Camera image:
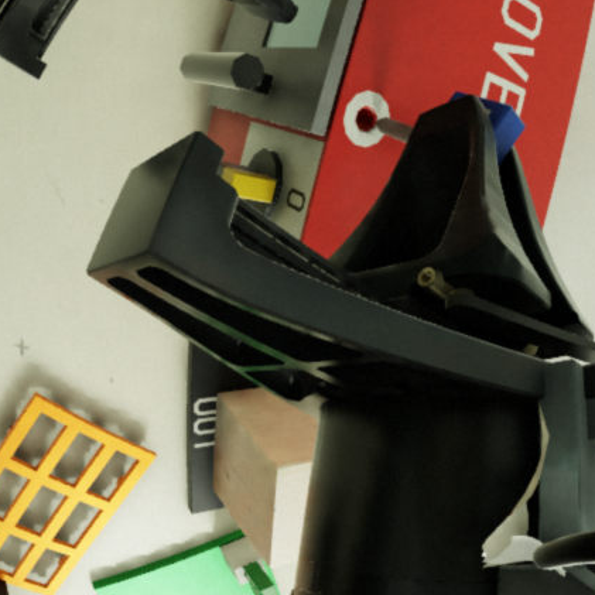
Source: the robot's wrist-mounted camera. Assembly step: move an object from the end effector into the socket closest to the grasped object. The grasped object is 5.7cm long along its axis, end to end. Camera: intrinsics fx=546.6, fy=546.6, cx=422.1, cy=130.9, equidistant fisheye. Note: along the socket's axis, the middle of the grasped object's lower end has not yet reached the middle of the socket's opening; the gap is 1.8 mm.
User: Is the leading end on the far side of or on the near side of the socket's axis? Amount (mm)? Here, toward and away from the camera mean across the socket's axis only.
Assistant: far side, 3.5 mm
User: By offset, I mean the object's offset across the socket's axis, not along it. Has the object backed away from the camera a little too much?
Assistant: Yes
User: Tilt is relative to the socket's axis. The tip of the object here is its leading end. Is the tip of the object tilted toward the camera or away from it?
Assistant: away
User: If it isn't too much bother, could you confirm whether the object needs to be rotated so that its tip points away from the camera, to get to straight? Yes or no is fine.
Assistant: No
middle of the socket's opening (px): [367, 119]
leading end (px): [377, 122]
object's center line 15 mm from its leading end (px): [401, 131]
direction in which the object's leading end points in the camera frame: [-0.60, -0.22, 0.77]
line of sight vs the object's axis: 35 deg
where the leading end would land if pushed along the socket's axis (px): [374, 121]
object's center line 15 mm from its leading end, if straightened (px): [403, 127]
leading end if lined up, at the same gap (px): [370, 119]
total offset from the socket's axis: 3.6 mm
